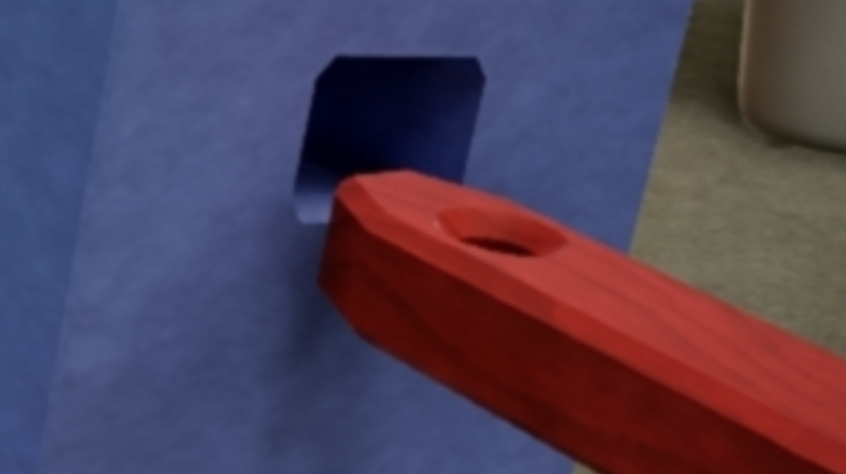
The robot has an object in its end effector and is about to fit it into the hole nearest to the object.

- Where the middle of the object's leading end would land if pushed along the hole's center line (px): (333, 217)

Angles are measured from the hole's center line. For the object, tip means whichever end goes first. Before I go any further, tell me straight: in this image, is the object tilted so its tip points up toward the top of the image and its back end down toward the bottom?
Yes

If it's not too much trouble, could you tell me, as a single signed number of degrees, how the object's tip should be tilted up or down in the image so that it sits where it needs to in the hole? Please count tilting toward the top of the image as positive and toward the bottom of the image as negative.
-2°

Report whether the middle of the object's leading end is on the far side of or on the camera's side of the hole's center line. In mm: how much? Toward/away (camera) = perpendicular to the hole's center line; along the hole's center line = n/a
3 mm to the camera's side

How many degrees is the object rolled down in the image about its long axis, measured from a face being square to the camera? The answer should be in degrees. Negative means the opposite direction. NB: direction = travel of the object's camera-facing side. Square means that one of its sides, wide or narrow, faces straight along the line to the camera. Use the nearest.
25
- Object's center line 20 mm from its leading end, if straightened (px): (511, 298)
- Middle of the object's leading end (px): (356, 227)
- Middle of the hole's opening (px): (390, 139)
